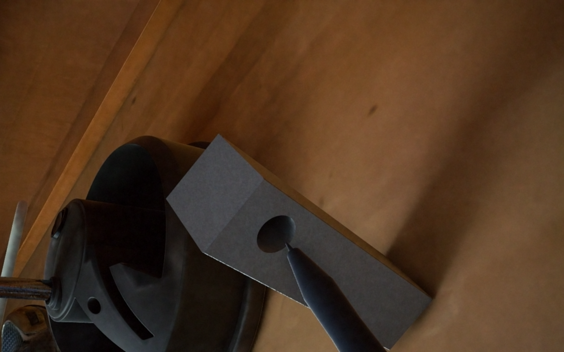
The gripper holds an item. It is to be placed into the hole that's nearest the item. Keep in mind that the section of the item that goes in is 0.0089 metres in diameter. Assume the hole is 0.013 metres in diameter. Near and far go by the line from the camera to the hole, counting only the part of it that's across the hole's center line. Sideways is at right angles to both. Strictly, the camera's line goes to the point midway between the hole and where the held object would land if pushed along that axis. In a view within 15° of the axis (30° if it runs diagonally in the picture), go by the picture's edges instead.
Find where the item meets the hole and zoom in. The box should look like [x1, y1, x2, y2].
[190, 160, 370, 340]
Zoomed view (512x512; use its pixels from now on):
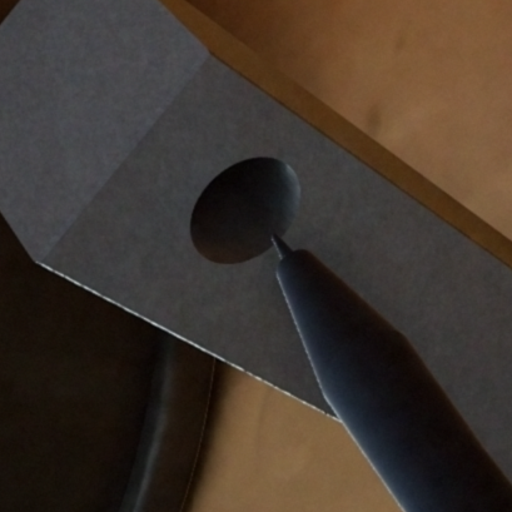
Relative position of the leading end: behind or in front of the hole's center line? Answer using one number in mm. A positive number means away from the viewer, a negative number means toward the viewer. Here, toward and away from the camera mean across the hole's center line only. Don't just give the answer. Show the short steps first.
Leading end at (273, 234), hole at (246, 211)
Gap along the axis ≈ 10.5 mm
Pushed straight in, it lands at (224, 180)
Its miss has a component of 37.5 px toward the viewer
Scale that way ≈ 7.05 px/mm
Offset = 37.5 / 7.05 = 5.3 mm
=> -5.3
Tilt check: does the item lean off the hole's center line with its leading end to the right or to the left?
right
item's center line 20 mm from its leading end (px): (367, 369)
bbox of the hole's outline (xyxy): [190, 157, 300, 263]
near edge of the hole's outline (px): (215, 177)
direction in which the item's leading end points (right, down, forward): [-0.41, -0.50, 0.76]
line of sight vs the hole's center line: 44°
